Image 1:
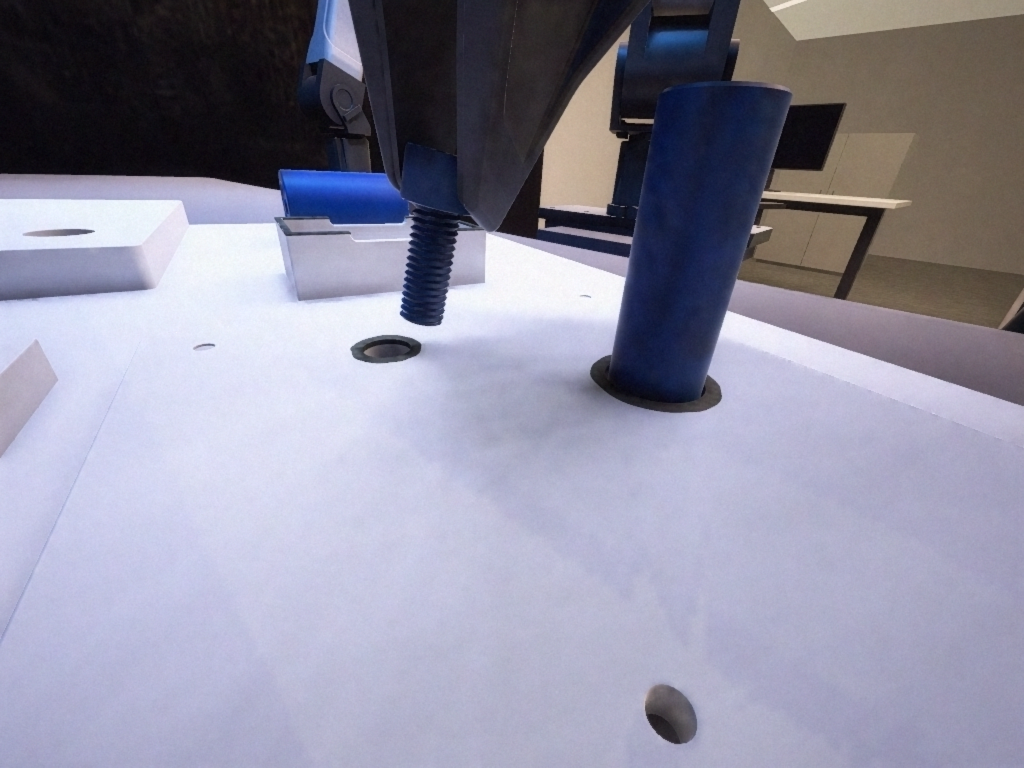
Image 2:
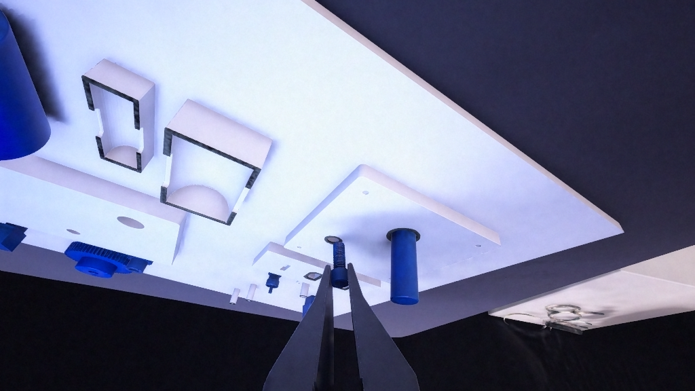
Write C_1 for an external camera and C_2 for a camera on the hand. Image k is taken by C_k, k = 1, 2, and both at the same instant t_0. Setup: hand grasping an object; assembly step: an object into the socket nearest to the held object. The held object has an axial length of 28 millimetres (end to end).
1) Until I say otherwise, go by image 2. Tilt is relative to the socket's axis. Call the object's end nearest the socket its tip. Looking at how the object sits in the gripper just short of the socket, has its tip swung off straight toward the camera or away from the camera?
Its tip has swung 7° away from the camera.
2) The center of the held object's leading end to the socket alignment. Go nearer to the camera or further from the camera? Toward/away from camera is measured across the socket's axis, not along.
further
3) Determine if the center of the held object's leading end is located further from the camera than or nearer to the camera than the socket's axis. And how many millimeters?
nearer, 5 mm
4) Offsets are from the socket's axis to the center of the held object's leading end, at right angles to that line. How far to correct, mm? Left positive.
4 mm
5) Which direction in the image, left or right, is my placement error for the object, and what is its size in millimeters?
Right, 4 mm
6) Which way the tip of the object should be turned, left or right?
It should be turned to the right.
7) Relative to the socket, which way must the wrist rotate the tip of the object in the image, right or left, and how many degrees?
Right, 8 degrees
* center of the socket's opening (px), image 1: (386, 347)
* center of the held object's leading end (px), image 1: (421, 318)
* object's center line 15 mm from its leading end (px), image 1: (433, 237)
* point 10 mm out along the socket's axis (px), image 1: (381, 296)
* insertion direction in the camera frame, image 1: [-0.05, 0.88, 0.47]
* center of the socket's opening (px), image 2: (333, 240)
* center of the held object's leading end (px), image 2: (338, 245)
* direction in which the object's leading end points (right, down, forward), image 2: [-0.05, -0.73, 0.68]
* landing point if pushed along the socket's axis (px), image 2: (339, 237)
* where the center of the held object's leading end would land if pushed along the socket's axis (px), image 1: (422, 345)
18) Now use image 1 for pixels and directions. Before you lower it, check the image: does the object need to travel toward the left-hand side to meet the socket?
Yes
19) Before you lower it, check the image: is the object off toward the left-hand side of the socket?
No
